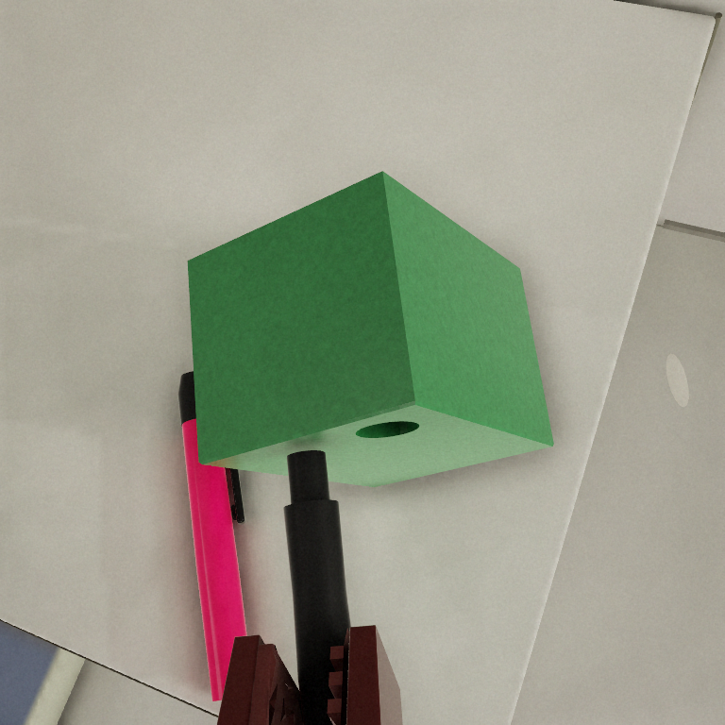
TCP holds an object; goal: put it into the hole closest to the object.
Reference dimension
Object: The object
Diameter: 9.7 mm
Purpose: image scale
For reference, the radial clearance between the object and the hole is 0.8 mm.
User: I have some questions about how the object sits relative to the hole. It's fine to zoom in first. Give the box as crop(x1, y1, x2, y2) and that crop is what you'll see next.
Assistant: crop(160, 290, 570, 700)
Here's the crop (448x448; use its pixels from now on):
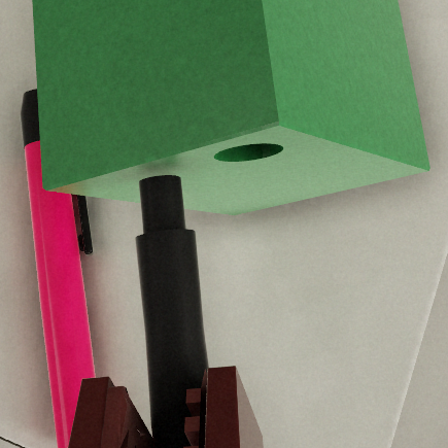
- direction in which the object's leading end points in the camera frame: [-0.12, -0.94, 0.32]
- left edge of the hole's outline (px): (213, 156)
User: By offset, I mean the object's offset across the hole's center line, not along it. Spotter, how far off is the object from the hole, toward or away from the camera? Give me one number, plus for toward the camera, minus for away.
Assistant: -3.4 mm
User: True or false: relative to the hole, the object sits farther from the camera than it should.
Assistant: True
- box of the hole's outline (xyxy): [213, 143, 283, 161]
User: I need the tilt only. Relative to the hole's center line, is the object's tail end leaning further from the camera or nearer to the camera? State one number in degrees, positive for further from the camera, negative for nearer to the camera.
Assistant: -1
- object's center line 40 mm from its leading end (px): (185, 441)
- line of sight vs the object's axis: 77 deg
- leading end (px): (159, 180)
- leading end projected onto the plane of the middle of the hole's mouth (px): (158, 168)
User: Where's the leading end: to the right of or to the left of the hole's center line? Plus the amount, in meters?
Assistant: left, 0.0149 m
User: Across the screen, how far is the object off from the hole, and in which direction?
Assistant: 14.9 mm to the left
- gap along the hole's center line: 0.0021 m
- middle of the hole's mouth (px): (248, 152)
